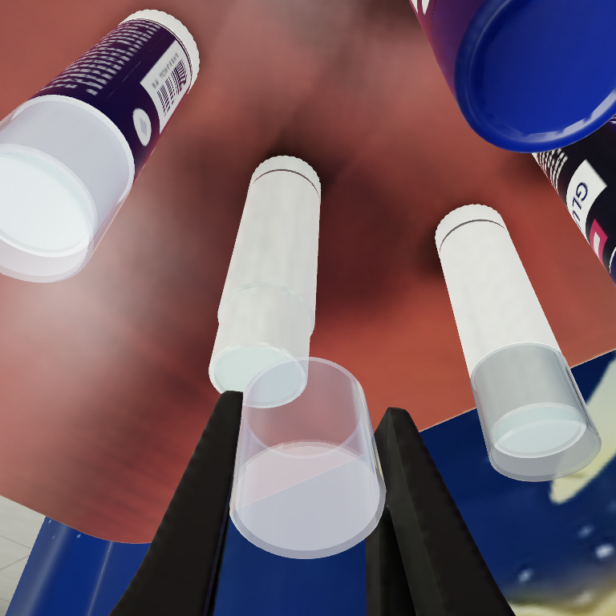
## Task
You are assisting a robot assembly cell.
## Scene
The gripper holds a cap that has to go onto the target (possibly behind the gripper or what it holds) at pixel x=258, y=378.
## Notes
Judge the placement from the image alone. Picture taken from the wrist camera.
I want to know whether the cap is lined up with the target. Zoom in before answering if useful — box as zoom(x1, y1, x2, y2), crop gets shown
zoom(90, 240, 450, 600)
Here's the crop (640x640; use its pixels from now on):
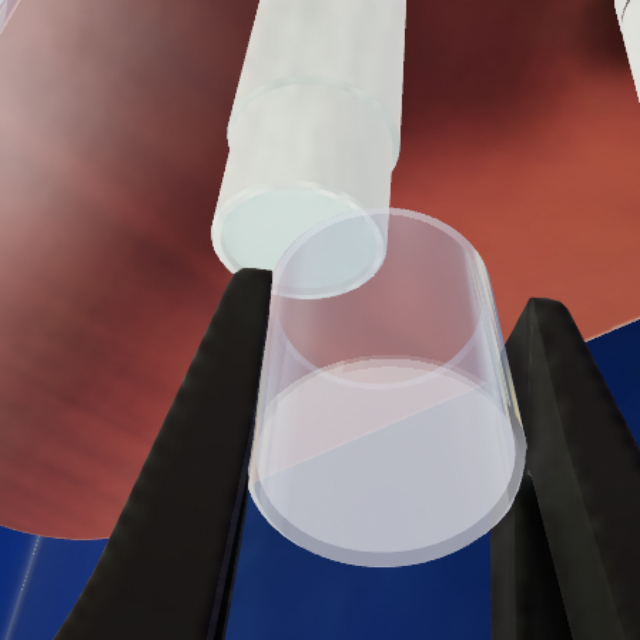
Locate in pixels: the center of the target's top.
(298, 245)
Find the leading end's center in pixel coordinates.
(380, 303)
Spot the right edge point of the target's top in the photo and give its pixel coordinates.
(386, 254)
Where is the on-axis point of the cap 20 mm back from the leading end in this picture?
(385, 433)
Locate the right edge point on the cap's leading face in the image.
(490, 310)
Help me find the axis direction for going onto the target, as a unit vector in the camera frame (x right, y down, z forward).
[0.04, -0.66, 0.75]
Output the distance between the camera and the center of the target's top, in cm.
12.2 cm
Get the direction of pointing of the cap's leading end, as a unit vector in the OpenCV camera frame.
[-0.03, -0.43, 0.90]
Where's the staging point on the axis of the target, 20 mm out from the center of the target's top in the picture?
(279, 381)
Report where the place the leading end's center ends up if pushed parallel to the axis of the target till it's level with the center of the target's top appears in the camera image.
(385, 214)
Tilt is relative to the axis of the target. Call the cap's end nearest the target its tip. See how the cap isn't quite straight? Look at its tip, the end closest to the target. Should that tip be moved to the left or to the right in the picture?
Right
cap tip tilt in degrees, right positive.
-2
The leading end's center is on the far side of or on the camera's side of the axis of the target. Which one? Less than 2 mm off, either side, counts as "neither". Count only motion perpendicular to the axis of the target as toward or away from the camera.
camera's side
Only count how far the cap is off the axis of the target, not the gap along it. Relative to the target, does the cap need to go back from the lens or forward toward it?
Back from the lens, 7.3 mm.
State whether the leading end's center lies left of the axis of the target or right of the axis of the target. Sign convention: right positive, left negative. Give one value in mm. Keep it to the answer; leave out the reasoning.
10.3
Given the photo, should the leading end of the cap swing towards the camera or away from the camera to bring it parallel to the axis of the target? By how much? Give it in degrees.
towards, 16°
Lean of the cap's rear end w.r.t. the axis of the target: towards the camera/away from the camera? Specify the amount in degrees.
towards, 16°
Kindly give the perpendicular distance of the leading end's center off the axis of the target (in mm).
12.6 mm
